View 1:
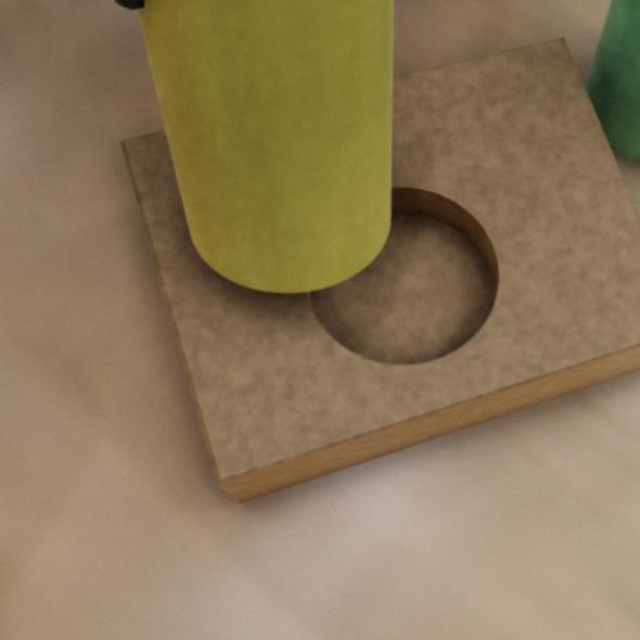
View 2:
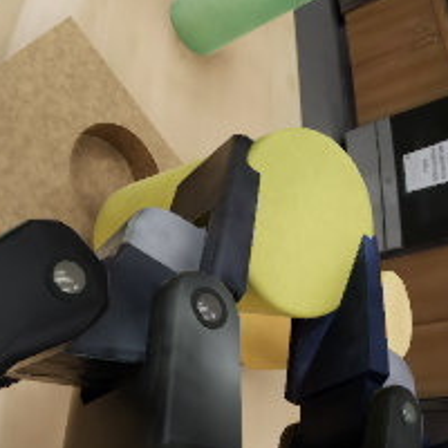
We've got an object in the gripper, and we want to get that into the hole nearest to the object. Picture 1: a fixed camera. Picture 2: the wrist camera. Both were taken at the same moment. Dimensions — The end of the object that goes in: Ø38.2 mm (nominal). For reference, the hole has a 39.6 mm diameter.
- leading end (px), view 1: [292, 221]
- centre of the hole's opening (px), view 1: [403, 273]
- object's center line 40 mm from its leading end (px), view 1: [273, 51]
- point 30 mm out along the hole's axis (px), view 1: [403, 210]
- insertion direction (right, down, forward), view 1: [-0.15, 0.30, 0.94]
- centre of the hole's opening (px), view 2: [118, 178]
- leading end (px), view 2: [148, 241]
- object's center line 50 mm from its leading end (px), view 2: [242, 232]
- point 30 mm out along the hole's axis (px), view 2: [182, 152]
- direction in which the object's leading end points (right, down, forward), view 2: [-0.48, 0.19, 0.85]
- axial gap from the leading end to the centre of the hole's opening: 8.2 mm
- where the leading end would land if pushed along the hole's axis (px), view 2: [132, 245]
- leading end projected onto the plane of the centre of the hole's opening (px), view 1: [297, 237]

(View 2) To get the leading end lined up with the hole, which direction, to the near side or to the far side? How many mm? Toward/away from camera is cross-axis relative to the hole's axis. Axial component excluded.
far side, 3.8 mm

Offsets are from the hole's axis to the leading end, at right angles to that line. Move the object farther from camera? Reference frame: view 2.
Yes

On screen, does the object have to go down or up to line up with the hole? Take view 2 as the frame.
Up

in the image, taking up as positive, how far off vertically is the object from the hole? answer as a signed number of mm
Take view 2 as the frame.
-22.5 mm

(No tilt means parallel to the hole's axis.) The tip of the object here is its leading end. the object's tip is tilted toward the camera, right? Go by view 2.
no

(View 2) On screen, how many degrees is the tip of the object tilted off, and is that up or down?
2.3°, up

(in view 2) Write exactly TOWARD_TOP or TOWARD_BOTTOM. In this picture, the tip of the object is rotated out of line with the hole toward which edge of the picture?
TOWARD_TOP

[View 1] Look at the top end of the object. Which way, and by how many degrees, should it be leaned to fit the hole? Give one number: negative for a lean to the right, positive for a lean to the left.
+3.4°

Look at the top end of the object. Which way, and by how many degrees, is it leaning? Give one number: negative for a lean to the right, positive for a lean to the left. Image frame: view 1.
-3.4°

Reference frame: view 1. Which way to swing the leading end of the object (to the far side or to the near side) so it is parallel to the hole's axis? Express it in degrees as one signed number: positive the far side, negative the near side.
+18.3

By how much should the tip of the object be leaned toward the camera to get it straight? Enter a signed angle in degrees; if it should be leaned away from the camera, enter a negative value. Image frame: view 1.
-18.3°
